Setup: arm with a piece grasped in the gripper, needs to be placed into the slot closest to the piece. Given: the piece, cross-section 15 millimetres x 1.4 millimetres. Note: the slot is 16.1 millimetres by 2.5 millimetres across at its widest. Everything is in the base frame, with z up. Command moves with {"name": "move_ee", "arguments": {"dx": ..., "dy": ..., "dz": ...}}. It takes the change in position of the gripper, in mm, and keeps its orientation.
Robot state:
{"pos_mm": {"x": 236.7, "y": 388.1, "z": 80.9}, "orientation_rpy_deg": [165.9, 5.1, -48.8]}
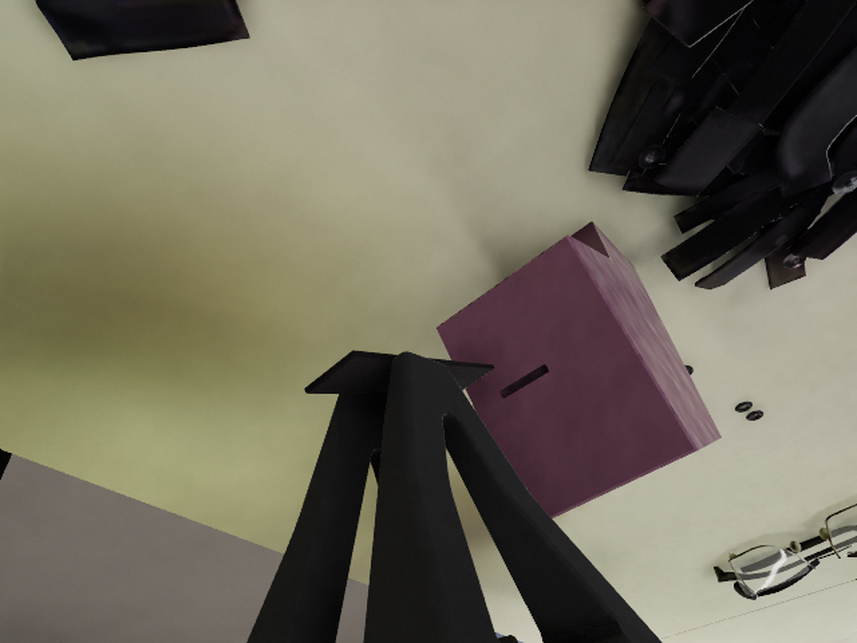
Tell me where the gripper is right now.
{"x": 236.7, "y": 388.1, "z": 80.9}
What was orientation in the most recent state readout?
[165.9, 5.1, -48.8]
